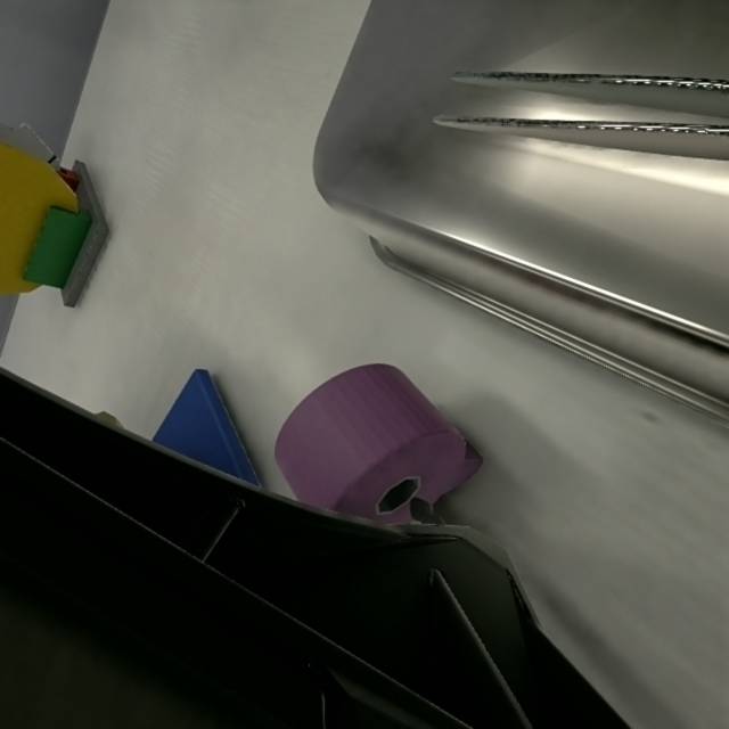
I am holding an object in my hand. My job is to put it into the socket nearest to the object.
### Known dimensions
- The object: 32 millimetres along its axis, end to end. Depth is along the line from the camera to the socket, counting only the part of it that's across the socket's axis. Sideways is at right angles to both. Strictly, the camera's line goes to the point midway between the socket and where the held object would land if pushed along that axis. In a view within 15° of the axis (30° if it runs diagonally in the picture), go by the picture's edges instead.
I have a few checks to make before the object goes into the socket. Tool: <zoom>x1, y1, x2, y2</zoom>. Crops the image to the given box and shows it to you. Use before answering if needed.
<zoom>360, 450, 480, 570</zoom>
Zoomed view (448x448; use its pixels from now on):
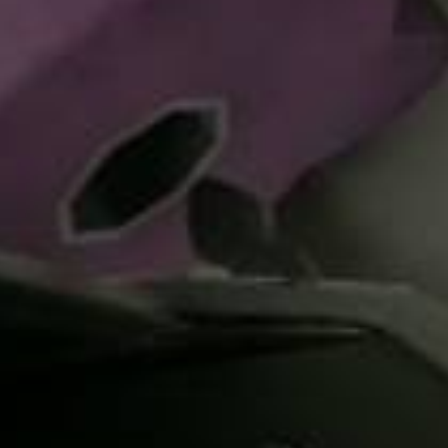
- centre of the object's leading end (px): (197,184)
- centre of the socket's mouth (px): (145,171)
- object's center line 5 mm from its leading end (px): (238,239)
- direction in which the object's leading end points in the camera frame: [-0.51, -0.61, 0.61]
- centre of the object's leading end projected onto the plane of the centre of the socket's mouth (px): (182,165)
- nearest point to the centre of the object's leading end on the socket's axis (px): (159,191)
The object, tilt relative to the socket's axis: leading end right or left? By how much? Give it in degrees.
right, 1 degree
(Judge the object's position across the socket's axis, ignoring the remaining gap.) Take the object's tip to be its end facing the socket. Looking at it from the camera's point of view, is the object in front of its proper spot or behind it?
behind
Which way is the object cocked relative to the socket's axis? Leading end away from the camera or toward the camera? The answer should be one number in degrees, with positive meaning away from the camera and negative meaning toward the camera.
1
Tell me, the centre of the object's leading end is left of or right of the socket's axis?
right
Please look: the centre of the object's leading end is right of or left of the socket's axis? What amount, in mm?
right, 2.4 mm
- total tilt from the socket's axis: 1 degree
